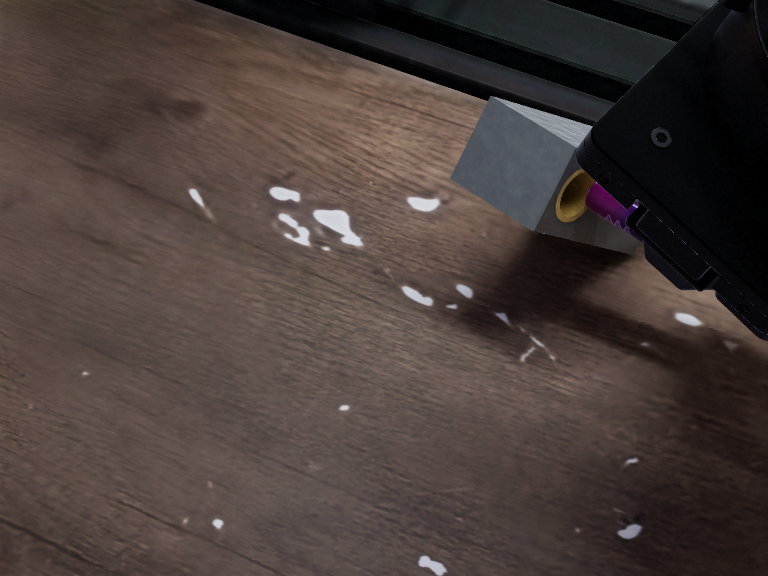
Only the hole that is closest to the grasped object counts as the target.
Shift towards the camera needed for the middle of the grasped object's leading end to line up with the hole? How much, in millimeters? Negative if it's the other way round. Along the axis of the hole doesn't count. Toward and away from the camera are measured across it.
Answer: 5

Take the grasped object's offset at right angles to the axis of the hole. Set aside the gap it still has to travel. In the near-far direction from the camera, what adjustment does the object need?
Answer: Move it nearer the camera.
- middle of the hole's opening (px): (577, 194)
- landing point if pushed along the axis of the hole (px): (592, 189)

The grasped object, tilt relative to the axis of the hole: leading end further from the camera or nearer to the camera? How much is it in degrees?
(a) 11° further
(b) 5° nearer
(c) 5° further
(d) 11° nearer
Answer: d

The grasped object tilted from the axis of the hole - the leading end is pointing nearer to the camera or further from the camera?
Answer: nearer
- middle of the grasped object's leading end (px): (594, 190)

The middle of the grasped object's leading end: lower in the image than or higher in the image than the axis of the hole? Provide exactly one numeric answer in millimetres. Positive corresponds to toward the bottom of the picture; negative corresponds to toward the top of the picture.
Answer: -3

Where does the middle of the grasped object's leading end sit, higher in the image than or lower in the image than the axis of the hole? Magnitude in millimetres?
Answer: 3 mm higher
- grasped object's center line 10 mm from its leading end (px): (624, 209)
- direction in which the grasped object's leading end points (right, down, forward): [-0.76, -0.51, 0.40]

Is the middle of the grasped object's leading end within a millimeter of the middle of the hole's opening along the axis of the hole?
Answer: yes
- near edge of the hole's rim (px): (565, 187)
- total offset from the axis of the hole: 6 mm
